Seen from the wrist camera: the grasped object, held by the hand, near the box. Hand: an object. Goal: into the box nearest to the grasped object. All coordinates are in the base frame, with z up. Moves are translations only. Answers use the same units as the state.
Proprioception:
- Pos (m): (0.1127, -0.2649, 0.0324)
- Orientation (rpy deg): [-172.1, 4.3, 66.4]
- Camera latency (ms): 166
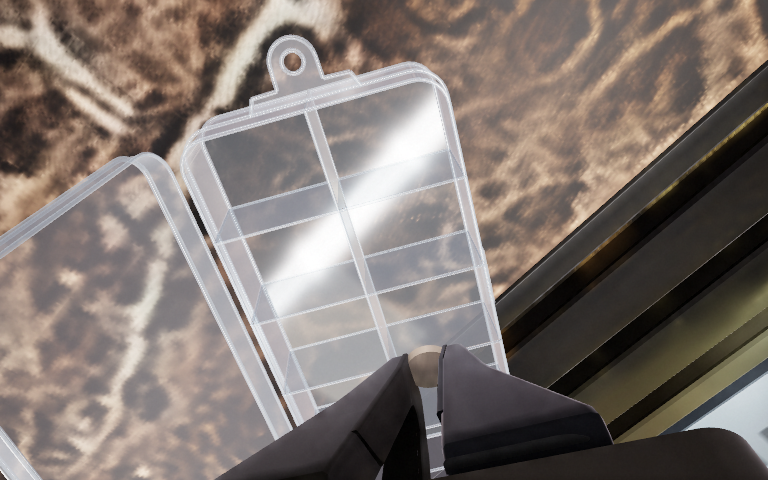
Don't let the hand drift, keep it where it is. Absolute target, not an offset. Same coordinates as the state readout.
(0.1127, -0.2649, 0.0324)

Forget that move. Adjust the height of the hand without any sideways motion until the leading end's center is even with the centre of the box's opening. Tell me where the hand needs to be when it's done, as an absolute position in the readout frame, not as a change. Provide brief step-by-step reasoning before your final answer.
Now at (0.1127, -0.2649, 0.0324)
Move by (0.0000, 0.0000, -0.0099)
x: 0.1127 + 0.0000 = 0.1127
y: -0.2649 + 0.0000 = -0.2649
z: 0.0324 - 0.0099 = 0.0225
So: (0.1127, -0.2649, 0.0225)
